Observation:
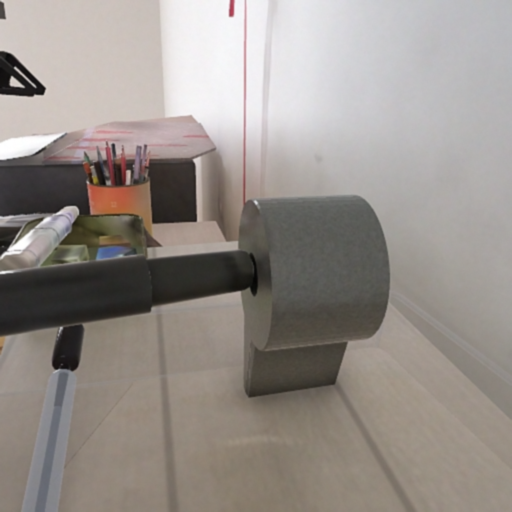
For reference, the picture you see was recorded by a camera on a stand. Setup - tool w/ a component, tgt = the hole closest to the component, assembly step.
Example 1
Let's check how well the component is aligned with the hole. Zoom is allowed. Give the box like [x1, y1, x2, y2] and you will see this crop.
[110, 180, 300, 370]
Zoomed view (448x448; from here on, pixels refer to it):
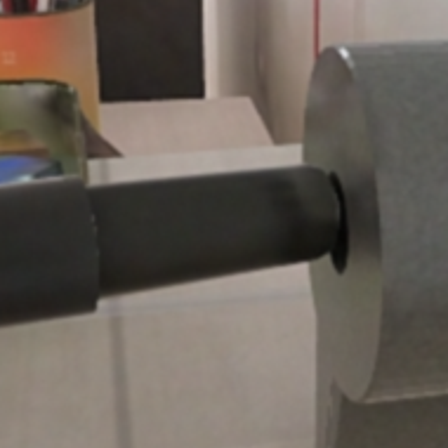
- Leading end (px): (328, 208)
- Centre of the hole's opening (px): (335, 222)
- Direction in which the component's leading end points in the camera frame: [0.90, -0.12, 0.42]
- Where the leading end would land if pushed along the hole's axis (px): (339, 207)
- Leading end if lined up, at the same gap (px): (324, 223)
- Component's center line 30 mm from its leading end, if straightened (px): (94, 225)
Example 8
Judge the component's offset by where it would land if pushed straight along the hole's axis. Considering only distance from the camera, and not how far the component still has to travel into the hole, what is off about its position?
It is too close to the camera
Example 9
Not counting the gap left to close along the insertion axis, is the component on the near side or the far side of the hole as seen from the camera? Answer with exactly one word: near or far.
near
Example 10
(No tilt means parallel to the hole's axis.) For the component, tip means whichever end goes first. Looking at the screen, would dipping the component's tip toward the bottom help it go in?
Yes
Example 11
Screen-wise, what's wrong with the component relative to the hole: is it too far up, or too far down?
It's too far up on the screen.
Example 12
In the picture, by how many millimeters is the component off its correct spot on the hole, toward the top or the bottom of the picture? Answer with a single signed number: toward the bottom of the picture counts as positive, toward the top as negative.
-1.9 mm
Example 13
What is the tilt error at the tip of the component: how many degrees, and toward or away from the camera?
11.9° away from the camera
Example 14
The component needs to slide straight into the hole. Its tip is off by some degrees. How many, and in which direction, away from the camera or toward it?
11.9 degrees, away from the camera.
